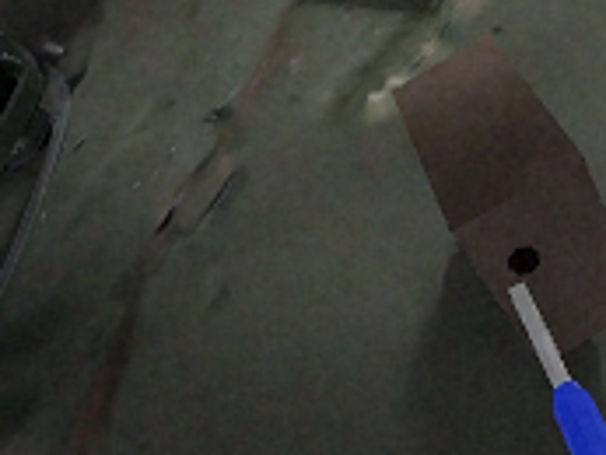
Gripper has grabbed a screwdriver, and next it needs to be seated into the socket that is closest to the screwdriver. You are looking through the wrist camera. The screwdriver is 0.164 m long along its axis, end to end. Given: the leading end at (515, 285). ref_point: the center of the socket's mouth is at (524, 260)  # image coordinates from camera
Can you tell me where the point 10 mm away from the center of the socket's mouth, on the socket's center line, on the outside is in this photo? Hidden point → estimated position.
(541, 293)
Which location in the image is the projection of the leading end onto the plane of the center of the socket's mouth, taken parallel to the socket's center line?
(505, 263)
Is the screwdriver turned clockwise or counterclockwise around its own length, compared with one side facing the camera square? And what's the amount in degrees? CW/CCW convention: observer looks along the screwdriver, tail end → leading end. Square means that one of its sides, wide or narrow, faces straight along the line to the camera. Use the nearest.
Hard to tell from this view: somewhere between 23.0° clockwise and 10.0° counterclockwise. A closer look or another angle would help.
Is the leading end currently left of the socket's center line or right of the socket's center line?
Left
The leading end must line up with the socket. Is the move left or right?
Right
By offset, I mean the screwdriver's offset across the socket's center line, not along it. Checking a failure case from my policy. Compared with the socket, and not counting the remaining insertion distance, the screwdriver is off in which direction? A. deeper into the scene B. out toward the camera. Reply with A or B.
B
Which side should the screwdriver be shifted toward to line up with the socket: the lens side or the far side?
the far side
